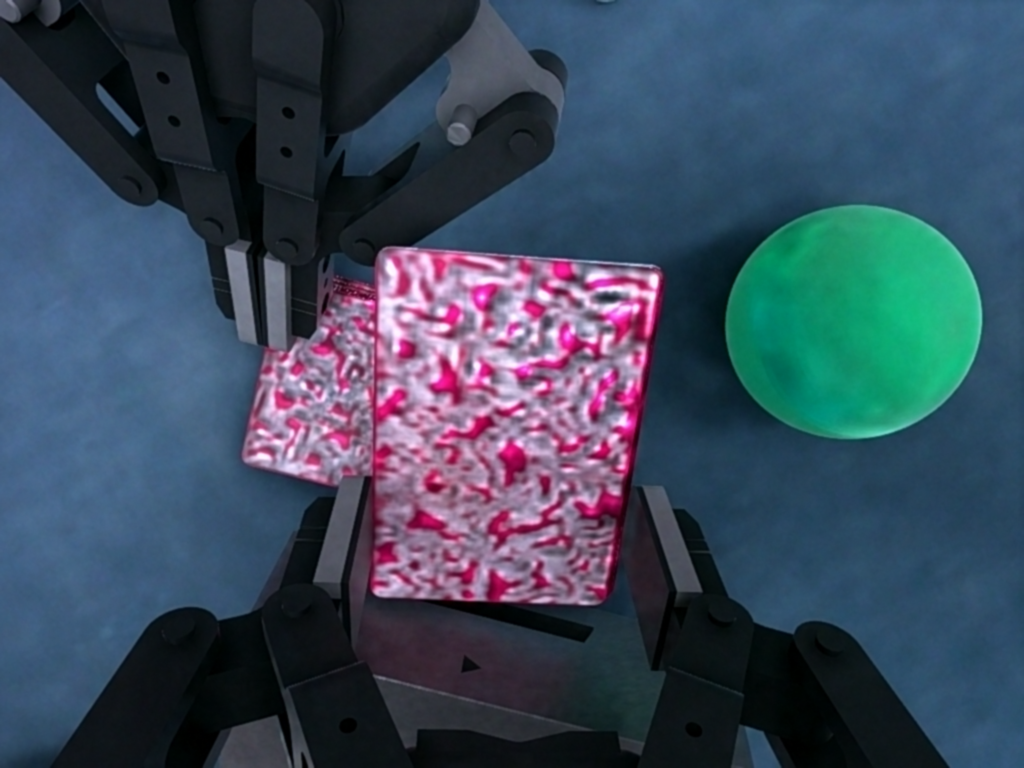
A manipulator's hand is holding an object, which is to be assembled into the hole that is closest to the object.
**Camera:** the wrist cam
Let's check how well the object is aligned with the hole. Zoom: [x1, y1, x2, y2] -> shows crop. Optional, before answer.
[200, 228, 740, 768]
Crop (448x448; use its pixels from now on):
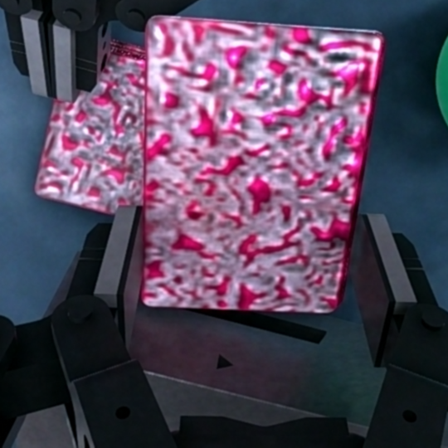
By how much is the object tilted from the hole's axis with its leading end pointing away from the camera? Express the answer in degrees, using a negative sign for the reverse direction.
-3.4
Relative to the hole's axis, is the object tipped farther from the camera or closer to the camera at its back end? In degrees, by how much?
3.4° farther
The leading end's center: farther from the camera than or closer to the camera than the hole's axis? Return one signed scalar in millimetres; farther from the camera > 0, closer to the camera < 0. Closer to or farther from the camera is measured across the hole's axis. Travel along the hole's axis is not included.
-1.7
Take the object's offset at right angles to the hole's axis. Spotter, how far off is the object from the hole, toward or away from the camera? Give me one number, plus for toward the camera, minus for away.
+1.7 mm
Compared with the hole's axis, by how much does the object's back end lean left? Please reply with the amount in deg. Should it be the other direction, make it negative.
11.4
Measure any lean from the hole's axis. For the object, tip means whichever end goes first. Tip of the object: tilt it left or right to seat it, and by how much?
Left by 11.4°
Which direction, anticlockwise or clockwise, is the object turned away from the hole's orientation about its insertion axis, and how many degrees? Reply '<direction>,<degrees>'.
anticlockwise,6.5
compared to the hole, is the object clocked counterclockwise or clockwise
counterclockwise
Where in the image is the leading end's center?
[244, 308]
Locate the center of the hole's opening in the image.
[231, 313]
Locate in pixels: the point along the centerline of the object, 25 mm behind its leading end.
[250, 239]
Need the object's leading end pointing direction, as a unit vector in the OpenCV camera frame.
[-0.08, 0.91, 0.40]
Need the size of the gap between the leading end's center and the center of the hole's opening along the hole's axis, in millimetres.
5.6
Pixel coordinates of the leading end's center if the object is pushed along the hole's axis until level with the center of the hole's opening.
[239, 321]
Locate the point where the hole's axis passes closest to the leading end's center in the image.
[235, 301]
